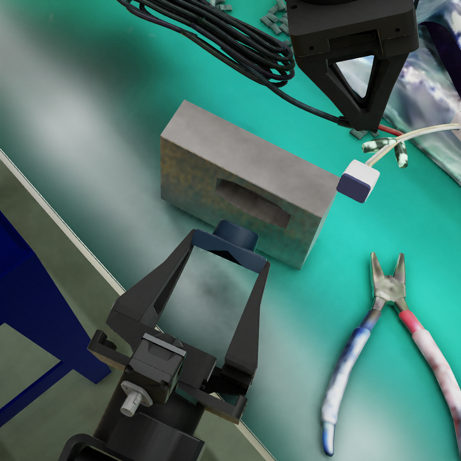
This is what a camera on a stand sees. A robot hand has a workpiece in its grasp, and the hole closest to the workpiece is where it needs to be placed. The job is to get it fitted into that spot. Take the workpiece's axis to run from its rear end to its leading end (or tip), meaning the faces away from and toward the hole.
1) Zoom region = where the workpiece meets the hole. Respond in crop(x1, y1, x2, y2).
crop(190, 140, 320, 270)
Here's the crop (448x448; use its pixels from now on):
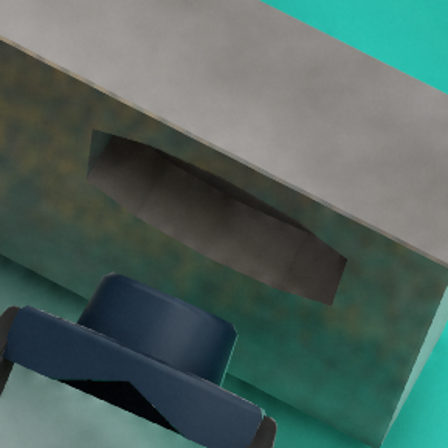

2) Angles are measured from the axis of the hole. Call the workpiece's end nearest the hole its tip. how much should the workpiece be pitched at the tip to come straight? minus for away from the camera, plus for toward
-21°

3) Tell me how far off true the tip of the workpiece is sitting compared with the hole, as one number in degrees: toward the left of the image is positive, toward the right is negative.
7°

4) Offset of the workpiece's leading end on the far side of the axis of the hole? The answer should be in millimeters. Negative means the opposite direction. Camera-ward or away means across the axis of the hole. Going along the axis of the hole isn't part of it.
+2.2

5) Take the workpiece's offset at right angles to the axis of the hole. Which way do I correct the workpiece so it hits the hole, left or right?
left

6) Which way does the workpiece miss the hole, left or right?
right
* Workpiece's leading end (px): [173, 298]
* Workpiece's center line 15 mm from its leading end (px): [142, 370]
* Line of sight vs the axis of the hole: 65 degrees
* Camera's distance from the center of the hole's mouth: 56.6 cm
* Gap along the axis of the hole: 17.9 mm
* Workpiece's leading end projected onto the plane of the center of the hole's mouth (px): [216, 225]
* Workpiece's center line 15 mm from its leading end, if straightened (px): [137, 361]
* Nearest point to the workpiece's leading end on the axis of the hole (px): [170, 291]
